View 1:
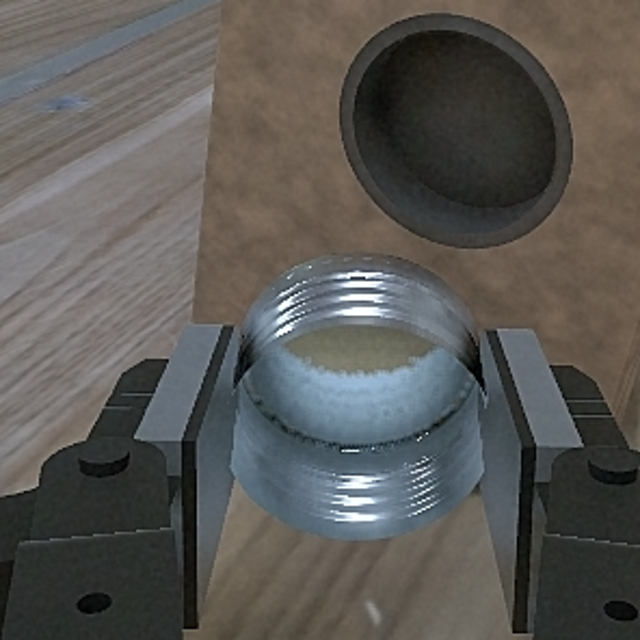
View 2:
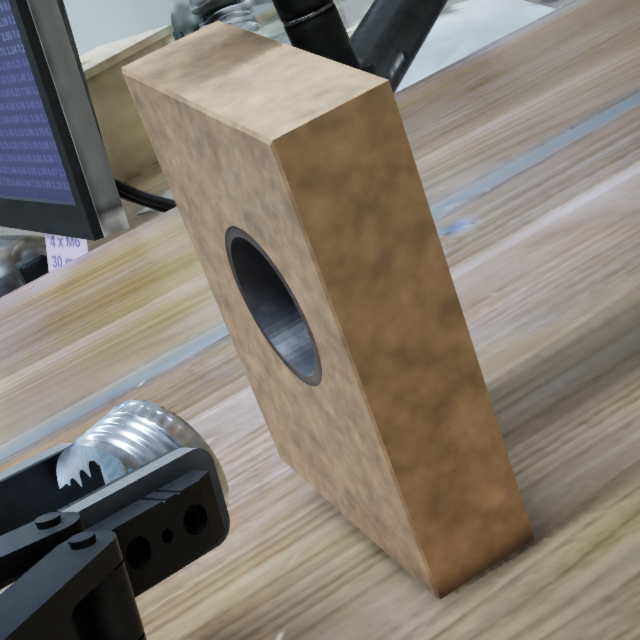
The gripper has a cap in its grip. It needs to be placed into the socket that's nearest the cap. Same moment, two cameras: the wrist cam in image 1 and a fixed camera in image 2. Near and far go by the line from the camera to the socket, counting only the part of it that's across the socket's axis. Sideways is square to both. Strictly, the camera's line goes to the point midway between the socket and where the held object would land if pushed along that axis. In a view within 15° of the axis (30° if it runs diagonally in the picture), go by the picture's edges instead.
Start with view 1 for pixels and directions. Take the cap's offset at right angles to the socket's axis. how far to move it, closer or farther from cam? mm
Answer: closer, 15 mm
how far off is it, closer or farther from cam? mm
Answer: farther, 15 mm
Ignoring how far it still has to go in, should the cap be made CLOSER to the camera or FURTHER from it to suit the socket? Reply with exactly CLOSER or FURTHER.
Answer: CLOSER
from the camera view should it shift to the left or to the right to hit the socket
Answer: to the left
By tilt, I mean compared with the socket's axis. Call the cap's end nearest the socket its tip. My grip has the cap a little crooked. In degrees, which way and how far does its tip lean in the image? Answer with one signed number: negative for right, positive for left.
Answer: 22°
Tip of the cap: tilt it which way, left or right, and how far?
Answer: 22° to the right
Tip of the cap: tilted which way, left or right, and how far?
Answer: 22° to the left
